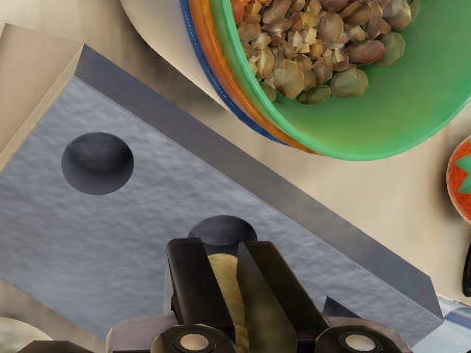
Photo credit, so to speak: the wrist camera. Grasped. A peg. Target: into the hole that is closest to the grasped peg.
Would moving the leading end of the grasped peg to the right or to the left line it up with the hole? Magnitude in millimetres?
Right, 1.1 mm
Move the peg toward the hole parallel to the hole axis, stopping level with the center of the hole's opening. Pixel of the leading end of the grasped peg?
(216, 214)
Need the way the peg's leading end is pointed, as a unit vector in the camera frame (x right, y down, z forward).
[0.07, -0.47, 0.88]
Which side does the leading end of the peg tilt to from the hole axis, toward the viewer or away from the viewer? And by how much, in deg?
Away, 1°
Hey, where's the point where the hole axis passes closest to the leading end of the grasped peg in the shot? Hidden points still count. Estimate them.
(221, 309)
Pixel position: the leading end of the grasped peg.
(216, 277)
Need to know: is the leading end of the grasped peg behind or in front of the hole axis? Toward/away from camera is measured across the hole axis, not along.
In front
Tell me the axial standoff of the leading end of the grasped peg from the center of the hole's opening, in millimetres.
22.1 mm
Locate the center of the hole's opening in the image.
(221, 244)
